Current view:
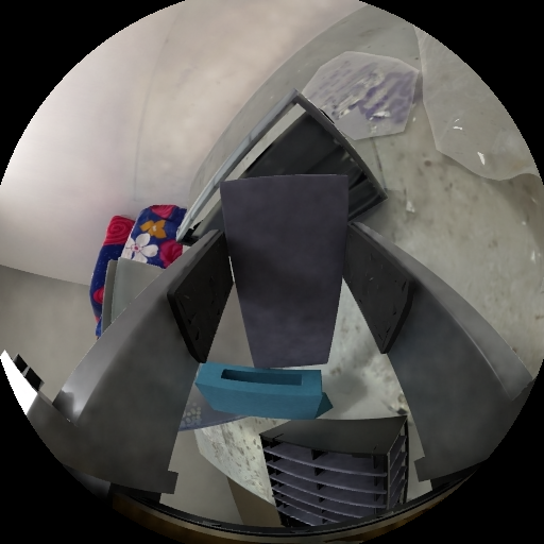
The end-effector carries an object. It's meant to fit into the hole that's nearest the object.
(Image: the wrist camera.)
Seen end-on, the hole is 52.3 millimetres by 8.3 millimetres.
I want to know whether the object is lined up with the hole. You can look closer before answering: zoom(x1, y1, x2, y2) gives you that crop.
zoom(110, 170, 420, 480)
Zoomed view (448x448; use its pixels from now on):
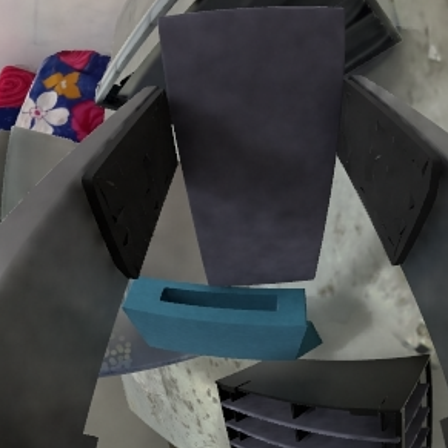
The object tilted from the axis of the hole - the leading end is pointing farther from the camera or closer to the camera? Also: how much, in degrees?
Farther, 1 degree
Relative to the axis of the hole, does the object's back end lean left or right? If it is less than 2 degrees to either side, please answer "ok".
ok
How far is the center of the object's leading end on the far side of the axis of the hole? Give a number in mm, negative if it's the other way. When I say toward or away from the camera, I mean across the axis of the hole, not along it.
5.4
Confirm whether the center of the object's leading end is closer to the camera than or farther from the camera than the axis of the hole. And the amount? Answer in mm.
Farther, 5.4 mm
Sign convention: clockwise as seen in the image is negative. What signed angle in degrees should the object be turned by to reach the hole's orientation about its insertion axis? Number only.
-6
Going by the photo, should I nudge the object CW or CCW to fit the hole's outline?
Nudge it 6° CW.
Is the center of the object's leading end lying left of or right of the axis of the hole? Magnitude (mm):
Right, 19.4 mm
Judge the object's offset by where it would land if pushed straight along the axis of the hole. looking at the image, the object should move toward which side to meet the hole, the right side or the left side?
the left side
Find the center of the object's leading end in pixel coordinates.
[261, 283]
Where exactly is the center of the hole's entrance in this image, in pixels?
[218, 300]
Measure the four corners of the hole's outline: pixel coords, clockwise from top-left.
[164, 286], [279, 295], [278, 311], [159, 300]
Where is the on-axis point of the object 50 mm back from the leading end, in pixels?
[260, 197]
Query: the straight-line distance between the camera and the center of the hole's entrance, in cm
13.0 cm
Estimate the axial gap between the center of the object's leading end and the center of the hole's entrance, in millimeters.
3.3 mm
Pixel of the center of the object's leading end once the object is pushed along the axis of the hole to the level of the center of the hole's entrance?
[261, 286]
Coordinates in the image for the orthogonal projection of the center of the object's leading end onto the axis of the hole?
[217, 296]
